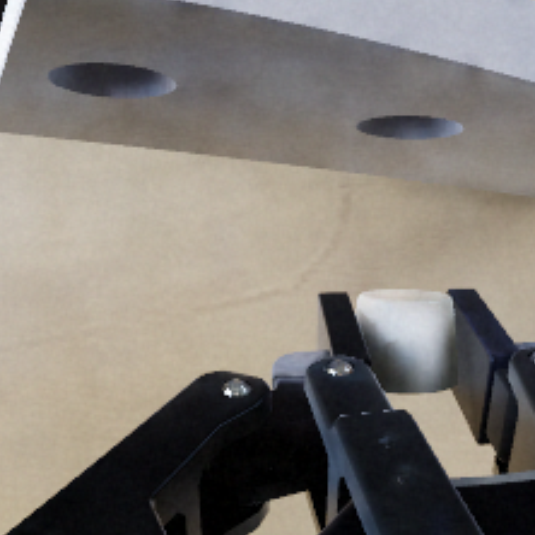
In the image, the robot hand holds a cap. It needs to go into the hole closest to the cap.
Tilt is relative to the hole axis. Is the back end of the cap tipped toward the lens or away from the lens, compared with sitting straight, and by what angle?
Away from the lens, 6°
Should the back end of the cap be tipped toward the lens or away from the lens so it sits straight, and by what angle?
Toward the lens, 6°
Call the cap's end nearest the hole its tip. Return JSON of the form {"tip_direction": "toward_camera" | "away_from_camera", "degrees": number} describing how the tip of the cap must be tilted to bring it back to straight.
{"tip_direction": "away_from_camera", "degrees": 6}
